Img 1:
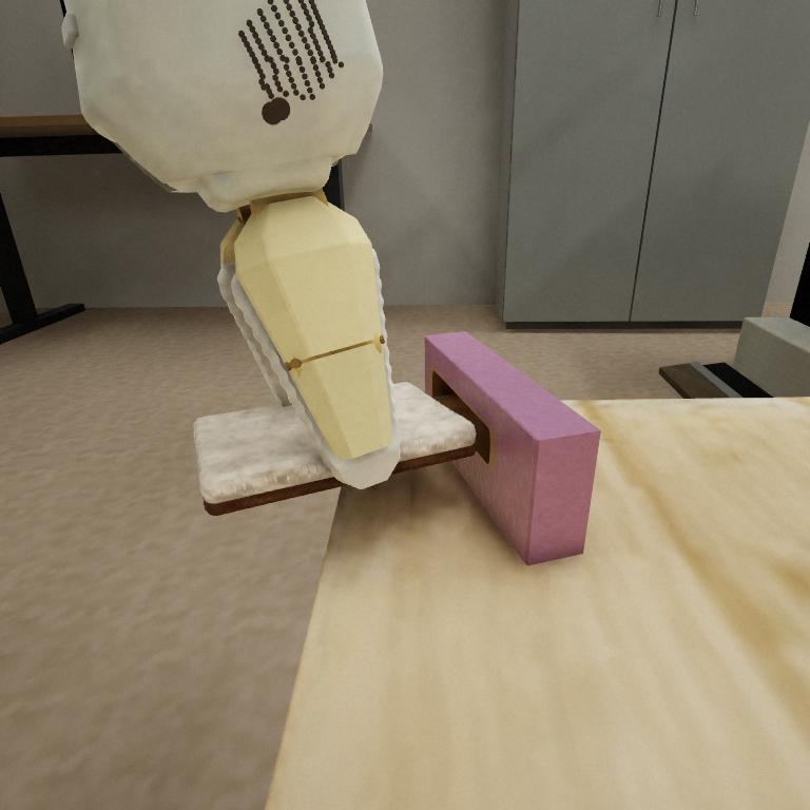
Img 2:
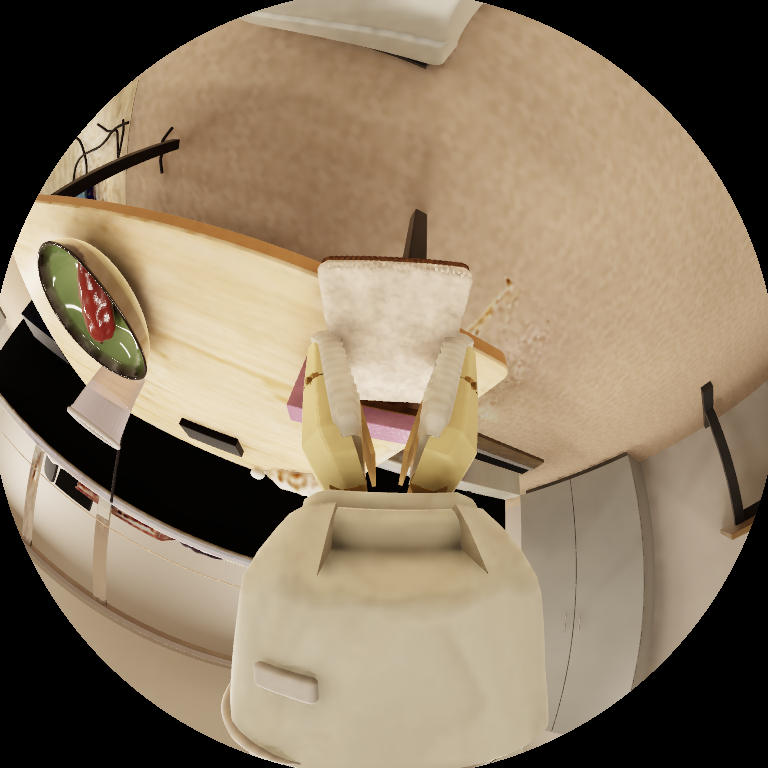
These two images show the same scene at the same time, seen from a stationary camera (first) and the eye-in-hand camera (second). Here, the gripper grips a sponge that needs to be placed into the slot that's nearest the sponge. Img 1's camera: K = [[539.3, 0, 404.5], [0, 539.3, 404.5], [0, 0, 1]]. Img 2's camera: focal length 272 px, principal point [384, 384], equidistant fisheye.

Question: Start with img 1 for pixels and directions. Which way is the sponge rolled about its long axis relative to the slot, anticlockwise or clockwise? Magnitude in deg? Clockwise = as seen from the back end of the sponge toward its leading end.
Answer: 6° anticlockwise
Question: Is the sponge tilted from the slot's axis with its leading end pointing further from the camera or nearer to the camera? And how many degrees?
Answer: 7° further
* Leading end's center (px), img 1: [441, 413]
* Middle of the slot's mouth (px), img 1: [457, 411]
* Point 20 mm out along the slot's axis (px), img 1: [415, 417]
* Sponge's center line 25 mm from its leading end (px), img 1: [390, 423]
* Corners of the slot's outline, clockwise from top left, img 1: [432, 368], [491, 430], [489, 466], [432, 397]
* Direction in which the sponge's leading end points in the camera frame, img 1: [0.92, -0.17, 0.35]
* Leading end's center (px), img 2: [389, 395]
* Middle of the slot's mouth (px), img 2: [387, 400]
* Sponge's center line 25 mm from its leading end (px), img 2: [390, 373]
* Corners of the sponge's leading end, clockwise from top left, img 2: [343, 385], [435, 389], [436, 404], [341, 400]
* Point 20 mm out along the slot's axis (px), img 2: [391, 385]
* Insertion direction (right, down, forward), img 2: [-0.14, 0.58, 0.80]
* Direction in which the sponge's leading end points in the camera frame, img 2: [-0.01, 0.60, 0.80]
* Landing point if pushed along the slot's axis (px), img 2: [387, 401]
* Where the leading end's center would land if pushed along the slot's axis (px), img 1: [457, 411]
